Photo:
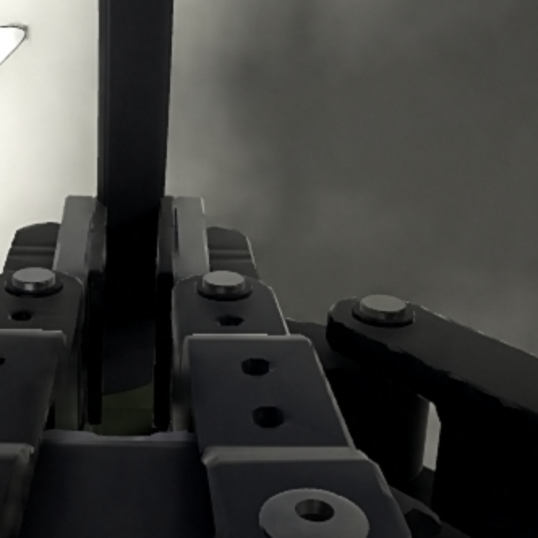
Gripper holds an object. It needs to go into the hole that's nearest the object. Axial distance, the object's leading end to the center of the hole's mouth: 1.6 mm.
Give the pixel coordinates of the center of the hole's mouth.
(135, 422)
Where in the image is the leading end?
(123, 390)
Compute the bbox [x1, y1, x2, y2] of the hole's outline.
[89, 407, 180, 437]
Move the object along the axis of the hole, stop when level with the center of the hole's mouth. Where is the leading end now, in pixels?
(122, 399)
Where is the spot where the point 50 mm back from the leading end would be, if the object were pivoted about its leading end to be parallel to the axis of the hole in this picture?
(127, 102)
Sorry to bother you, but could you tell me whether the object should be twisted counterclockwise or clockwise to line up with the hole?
Clockwise
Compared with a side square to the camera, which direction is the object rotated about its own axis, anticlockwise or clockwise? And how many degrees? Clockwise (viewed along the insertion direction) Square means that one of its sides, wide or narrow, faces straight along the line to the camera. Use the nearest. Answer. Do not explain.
Anticlockwise, 25°
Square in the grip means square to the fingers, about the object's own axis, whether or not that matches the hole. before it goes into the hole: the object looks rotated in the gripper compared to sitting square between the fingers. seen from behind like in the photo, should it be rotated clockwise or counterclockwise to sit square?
clockwise
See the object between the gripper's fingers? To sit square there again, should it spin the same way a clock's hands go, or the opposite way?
It should spin the same way as a clock's hands, by 26°.
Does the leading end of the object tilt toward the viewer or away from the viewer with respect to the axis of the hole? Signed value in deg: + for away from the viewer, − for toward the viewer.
1
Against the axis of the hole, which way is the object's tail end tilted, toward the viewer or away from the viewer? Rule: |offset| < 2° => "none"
none
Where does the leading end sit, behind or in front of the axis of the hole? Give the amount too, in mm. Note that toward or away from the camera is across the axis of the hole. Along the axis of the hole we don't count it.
Behind, 7.3 mm
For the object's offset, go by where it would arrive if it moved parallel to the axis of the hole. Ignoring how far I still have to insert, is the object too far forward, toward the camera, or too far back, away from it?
It's too far back.
